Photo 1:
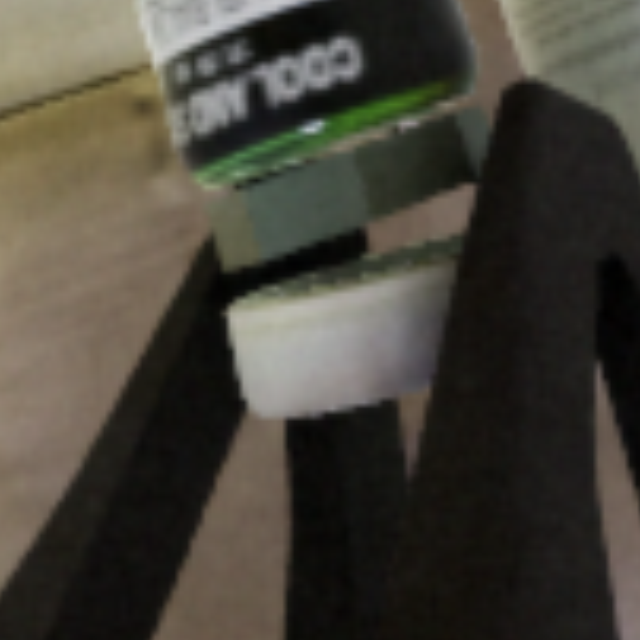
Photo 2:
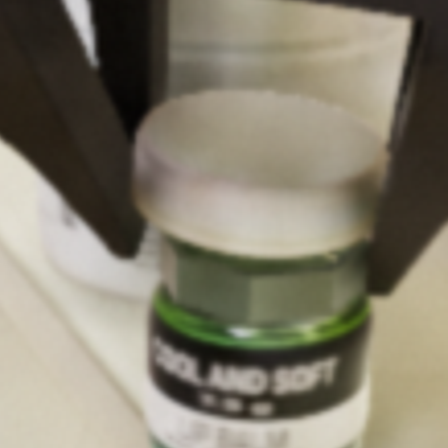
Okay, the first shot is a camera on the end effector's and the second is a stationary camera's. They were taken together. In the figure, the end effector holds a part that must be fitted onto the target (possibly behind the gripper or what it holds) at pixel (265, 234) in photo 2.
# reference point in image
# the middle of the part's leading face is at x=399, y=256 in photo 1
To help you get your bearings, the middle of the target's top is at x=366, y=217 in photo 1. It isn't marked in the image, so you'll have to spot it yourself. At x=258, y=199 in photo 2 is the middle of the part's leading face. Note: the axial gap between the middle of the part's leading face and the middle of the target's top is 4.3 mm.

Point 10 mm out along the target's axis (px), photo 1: x=401, y=327
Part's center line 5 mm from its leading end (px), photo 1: x=412, y=313
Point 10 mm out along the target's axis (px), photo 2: x=269, y=161
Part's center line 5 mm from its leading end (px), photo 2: x=262, y=164
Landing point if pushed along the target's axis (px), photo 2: x=257, y=229
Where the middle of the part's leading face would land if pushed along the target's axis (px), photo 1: x=385, y=210
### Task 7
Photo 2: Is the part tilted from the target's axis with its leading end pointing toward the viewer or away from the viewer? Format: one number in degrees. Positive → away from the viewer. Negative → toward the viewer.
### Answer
5
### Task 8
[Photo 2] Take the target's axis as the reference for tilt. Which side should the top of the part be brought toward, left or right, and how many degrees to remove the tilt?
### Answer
Left, 3°
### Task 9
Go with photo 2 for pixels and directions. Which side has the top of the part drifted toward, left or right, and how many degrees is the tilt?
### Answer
Right, 3°
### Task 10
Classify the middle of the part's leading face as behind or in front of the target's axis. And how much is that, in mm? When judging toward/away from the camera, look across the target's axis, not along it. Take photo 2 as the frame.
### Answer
Behind, 1.4 mm
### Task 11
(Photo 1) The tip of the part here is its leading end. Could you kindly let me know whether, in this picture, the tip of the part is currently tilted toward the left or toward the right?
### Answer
The tip is tilted toward the right.
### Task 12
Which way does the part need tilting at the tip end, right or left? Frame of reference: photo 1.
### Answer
Left
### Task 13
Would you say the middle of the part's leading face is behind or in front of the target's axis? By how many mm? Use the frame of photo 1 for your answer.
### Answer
Behind, 0.1 mm
